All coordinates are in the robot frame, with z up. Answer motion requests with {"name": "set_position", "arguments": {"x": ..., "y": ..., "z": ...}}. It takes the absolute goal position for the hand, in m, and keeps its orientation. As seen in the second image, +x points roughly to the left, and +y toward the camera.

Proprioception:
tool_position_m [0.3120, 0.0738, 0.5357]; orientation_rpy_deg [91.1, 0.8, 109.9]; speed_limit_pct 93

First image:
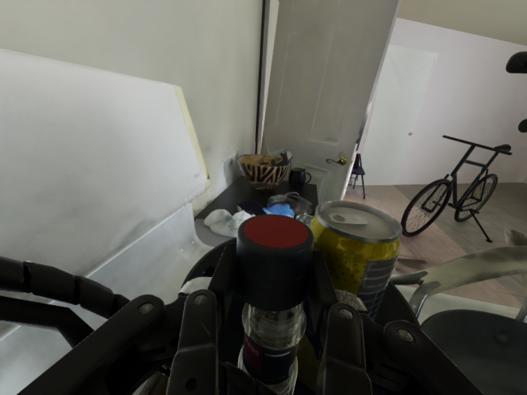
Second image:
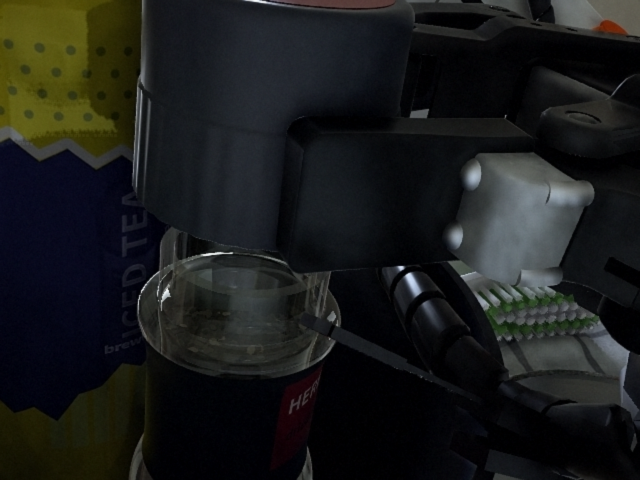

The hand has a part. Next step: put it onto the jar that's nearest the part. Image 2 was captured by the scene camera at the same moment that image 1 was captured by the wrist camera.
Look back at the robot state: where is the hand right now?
[0.3120, 0.0738, 0.5357]
